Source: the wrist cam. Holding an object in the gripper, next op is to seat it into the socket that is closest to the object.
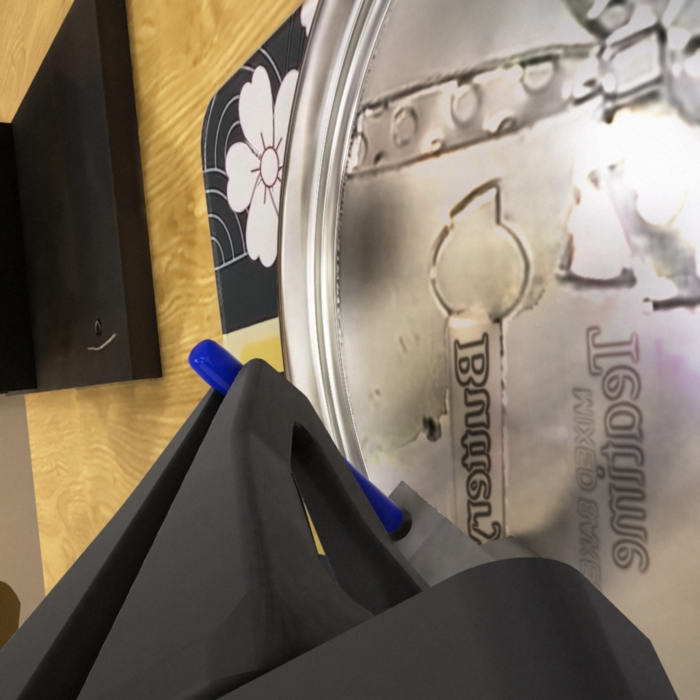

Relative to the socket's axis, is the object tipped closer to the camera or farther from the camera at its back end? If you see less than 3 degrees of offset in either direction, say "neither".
Farther
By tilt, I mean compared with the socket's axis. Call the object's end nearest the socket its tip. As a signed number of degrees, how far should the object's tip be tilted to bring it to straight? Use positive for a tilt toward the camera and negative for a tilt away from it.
-4°
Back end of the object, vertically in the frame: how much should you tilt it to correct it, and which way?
2°, down
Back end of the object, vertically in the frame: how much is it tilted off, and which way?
2°, up
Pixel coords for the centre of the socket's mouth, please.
x=397, y=525
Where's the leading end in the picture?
x=391, y=520
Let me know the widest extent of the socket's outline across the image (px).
36 px
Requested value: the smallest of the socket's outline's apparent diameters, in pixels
26 px
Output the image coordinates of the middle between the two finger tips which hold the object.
x=260, y=391
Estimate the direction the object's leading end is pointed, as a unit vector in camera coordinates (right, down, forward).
[0.60, 0.62, 0.51]
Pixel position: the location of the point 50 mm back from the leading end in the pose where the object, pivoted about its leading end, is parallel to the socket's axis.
x=223, y=386
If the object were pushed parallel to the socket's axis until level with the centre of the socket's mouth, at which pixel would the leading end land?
x=396, y=524
